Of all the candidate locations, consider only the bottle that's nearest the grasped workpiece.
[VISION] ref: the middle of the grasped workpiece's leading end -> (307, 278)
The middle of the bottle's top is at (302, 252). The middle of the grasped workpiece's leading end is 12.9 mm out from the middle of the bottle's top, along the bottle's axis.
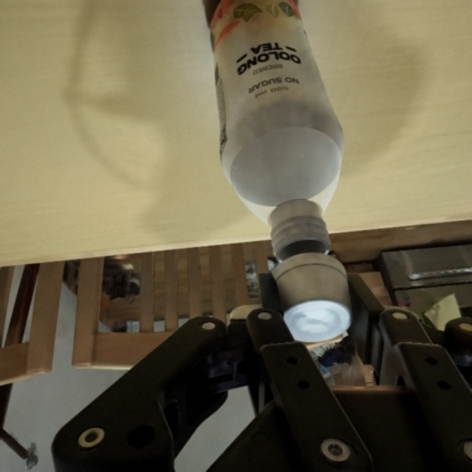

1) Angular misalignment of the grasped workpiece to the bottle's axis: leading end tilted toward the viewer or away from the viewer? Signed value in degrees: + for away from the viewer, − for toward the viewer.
+15
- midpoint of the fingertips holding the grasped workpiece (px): (306, 293)
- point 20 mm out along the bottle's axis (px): (311, 292)
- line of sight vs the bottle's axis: 60°
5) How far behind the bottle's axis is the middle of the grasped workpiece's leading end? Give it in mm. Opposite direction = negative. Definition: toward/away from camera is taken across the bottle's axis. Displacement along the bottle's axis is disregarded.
+1
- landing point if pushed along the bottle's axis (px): (302, 253)
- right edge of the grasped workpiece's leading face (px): (345, 272)
